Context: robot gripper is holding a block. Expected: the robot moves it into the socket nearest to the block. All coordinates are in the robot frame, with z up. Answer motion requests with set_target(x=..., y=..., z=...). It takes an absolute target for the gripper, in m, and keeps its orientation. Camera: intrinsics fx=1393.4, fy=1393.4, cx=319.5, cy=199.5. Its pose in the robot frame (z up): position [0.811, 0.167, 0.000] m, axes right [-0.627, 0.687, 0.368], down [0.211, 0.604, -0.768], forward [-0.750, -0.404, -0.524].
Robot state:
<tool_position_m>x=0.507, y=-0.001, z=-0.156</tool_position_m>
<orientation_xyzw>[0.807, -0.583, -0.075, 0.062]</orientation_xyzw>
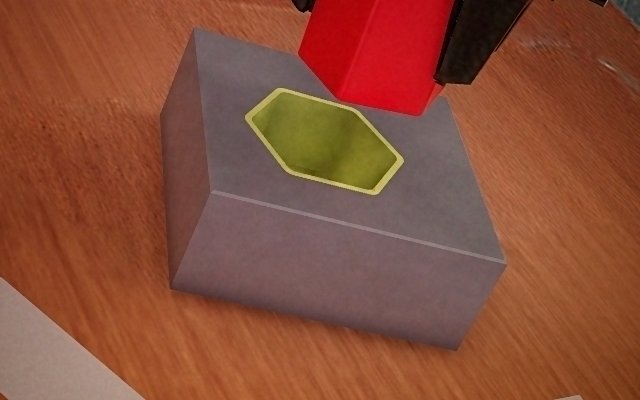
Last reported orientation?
[0.807, -0.583, -0.075, 0.062]

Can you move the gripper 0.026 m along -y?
set_target(x=0.507, y=-0.027, z=-0.156)
